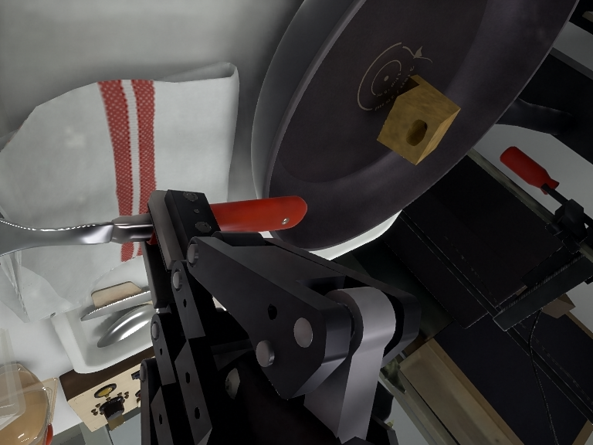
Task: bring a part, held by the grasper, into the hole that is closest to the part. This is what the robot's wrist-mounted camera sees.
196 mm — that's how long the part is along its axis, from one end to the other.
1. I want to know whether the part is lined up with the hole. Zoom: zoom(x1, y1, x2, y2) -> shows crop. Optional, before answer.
zoom(190, 10, 510, 330)
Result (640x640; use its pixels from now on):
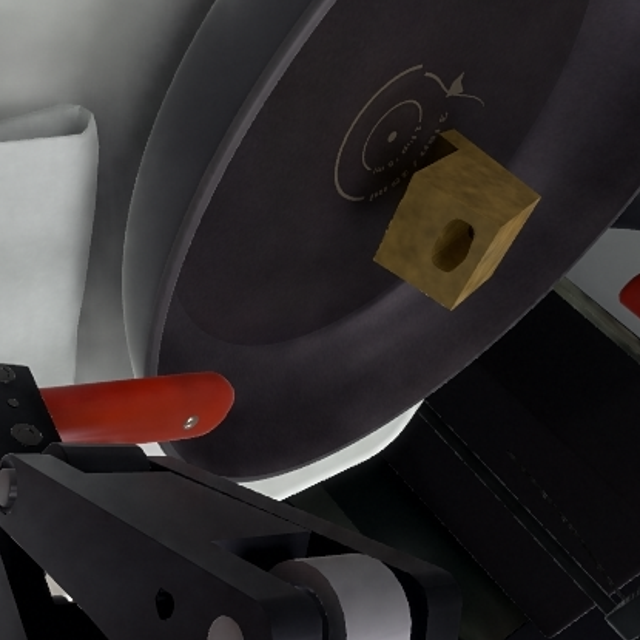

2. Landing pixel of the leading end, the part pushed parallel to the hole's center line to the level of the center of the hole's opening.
[450, 241]

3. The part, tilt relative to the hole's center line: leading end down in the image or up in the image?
down

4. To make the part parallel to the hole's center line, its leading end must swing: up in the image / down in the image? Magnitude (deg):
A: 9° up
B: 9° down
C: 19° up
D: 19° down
C

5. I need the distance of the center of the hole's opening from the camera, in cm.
32.6 cm

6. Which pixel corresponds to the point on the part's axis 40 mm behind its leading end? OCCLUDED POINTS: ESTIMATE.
[111, 415]

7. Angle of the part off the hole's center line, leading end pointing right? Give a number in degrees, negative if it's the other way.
8

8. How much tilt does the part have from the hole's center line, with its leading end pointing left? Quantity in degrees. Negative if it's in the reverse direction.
-8

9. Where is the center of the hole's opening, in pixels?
[452, 246]

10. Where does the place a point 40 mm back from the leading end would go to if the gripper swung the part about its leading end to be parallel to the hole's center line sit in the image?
[124, 474]

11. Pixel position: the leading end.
[225, 402]

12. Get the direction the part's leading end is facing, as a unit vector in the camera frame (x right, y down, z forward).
[0.69, -0.10, 0.72]

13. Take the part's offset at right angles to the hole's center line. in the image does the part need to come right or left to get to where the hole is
right

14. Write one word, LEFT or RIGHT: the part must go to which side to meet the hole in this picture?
RIGHT
